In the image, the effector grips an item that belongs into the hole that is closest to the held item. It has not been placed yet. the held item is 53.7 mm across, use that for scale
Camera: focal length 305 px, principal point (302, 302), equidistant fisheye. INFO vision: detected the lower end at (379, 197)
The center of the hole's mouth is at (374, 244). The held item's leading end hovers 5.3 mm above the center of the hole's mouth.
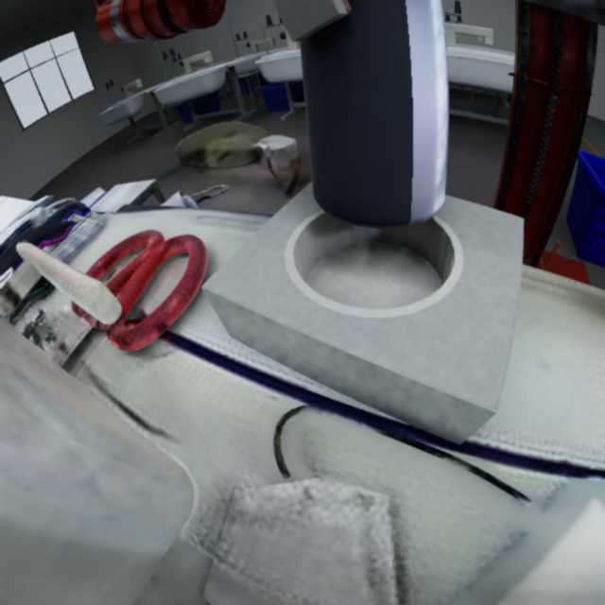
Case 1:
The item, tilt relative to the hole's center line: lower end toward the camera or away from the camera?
toward
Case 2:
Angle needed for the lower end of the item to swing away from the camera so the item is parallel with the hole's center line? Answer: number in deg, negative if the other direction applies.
5
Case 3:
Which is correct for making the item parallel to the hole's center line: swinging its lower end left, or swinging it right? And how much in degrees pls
right, 1°
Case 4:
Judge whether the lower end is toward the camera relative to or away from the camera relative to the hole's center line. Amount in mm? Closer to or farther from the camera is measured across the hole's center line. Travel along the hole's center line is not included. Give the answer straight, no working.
away, 24.6 mm
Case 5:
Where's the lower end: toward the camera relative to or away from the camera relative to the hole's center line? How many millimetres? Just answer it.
away, 24.6 mm
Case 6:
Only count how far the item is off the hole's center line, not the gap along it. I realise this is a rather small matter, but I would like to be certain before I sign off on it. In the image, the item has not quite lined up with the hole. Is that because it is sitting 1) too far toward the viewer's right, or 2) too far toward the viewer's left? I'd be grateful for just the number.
1
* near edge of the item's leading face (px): (380, 229)
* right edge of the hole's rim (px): (454, 247)
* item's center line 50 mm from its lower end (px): (375, 75)
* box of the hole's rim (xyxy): [293, 201, 454, 309]
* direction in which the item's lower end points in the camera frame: [0.13, 0.70, 0.70]
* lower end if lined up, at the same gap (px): (374, 232)
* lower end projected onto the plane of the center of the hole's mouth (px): (379, 208)
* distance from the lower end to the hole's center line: 24.7 mm
